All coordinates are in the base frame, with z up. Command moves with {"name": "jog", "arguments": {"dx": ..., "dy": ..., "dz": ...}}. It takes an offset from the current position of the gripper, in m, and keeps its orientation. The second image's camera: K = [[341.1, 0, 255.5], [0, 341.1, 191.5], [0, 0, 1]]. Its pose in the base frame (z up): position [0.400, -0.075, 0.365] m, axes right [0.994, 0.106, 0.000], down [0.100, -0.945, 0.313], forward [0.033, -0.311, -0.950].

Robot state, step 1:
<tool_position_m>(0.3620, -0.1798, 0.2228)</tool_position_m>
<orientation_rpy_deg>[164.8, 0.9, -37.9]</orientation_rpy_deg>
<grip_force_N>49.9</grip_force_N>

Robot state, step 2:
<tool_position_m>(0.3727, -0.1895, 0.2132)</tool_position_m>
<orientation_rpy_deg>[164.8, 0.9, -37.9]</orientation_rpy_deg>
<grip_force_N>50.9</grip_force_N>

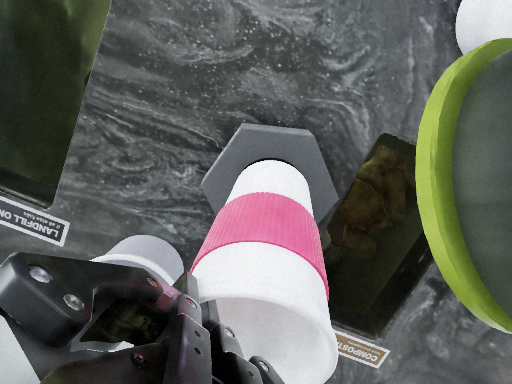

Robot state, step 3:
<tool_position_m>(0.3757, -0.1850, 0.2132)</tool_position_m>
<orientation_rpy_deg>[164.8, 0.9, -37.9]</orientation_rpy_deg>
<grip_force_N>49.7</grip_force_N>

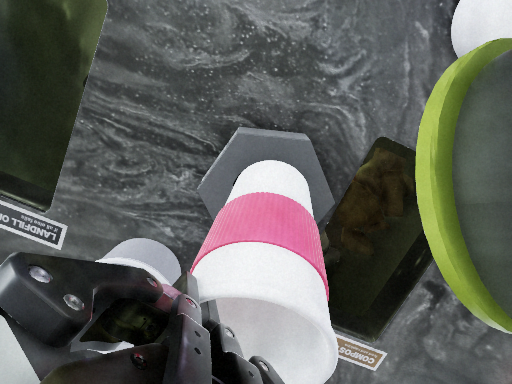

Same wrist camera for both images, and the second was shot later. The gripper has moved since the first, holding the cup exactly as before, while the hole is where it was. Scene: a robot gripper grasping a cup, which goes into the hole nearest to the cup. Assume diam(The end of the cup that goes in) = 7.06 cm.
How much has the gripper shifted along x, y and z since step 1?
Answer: (0.0137, -0.0052, -0.0096)
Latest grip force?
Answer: 49.7 N
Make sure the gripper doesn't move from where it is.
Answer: {"name": "jog", "arguments": {"dx": 0.0000, "dy": 0.0000, "dz": 0.0000}}
